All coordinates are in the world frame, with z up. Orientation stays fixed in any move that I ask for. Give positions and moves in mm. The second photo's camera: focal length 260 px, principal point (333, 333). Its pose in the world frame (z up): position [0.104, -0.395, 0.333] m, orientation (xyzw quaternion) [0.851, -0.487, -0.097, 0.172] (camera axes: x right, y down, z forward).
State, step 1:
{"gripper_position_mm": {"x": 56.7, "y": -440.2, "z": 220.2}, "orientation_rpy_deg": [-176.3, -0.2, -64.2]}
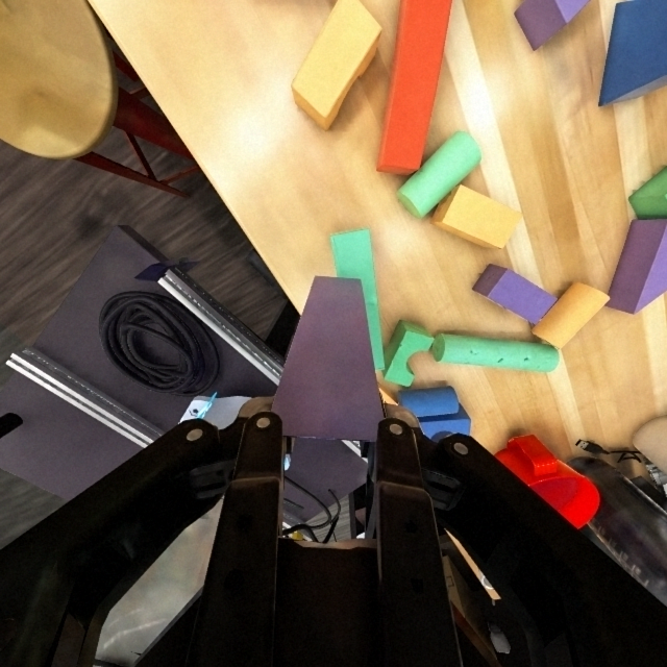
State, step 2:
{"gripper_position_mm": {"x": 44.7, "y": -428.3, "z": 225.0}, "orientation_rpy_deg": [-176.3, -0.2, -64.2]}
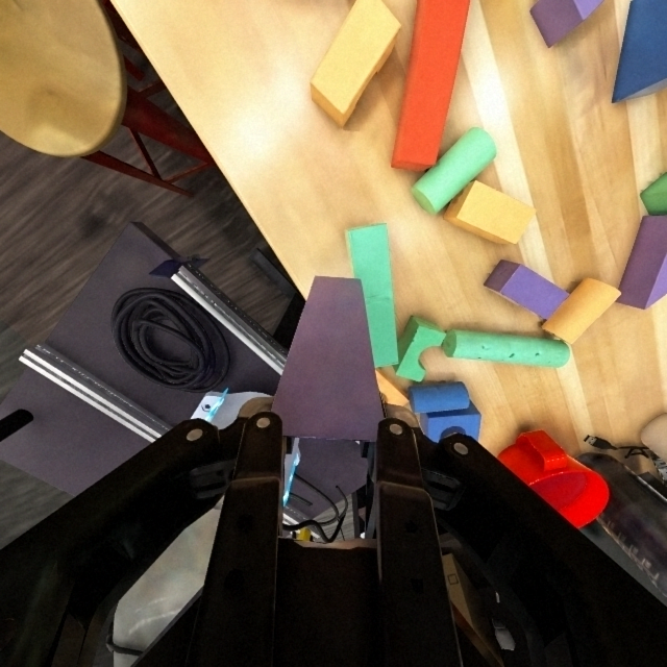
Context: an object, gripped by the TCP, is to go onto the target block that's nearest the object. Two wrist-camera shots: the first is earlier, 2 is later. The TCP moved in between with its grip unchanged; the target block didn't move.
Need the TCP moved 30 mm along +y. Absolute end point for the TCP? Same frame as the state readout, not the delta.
{"x": 44.7, "y": -398.3, "z": 225.0}
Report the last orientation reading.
[-176.3, -0.2, -64.2]
